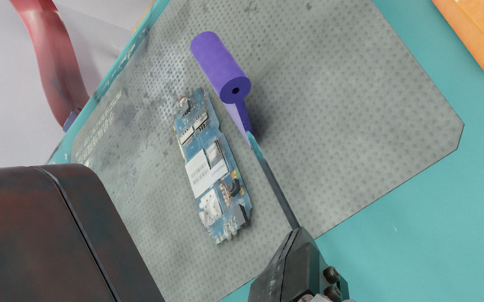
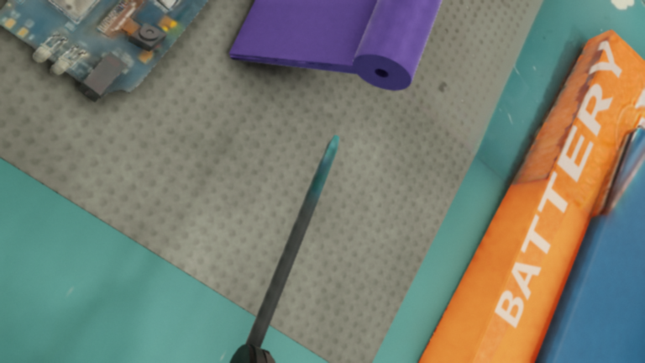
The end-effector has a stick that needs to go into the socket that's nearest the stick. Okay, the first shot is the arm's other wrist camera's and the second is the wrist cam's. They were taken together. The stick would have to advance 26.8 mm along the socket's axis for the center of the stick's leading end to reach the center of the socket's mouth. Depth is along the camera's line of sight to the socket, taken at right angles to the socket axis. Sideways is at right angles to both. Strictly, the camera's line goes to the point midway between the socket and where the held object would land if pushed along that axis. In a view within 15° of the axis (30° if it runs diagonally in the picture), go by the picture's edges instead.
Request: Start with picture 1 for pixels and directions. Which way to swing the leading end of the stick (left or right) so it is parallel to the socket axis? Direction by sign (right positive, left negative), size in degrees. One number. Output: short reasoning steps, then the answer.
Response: Leading end at (247, 132)
50 mm back along its center line: (287, 209)
If it were straight, that would be at (296, 208)
The difference has a component of 8.7 px left
At about 2.22 px/mm, that's 8.7 / 2.22 = 3.9 mm
Its tail end leans asin(3.9 / 50) = 4° that way, so its leading end points right
So: -4
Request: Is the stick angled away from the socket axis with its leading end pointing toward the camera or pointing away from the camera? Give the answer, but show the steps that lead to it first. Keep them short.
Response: If it were straight, the stick would be seen about 55° from end-on
It's seen about 51° from end-on
Its tail end leans 55 - 51 = 4° toward the camera, so its leading end points away from the camera
So: away
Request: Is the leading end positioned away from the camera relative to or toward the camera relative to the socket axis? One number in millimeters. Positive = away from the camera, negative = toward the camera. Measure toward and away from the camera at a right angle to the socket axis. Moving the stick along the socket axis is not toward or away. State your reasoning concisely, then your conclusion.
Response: Picture 1: leading end at (247, 132), socket at (235, 90)
Picture 2: leading end at (336, 136), socket at (381, 73)
Let g be the gap along the axis, d the offset away from picture 1's camera, and s the offset to the right in picture 1
s ≈ -6.8 mm
In picture 1 it looks 21.2 mm out along the axis: 0.76 g + 0.65 d + 0.01 s = 21.2
In picture 2 it looks -5.5 mm across the axis (right is positive): -0.78 d + 0.62 s = -5.5
Solving: g = 26.6 mm, d = 1.6 mm
So: 1.6
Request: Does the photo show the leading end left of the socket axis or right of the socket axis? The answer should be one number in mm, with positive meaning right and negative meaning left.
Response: -6.8
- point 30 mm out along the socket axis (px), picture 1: (260, 127)
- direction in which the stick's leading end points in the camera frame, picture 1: [-0.34, -0.72, 0.61]
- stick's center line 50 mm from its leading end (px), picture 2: (270, 300)
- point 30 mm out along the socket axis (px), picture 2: (348, 158)
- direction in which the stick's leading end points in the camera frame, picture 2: [0.34, -0.86, 0.38]
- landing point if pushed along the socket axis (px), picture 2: (367, 59)
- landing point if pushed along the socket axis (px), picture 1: (226, 99)
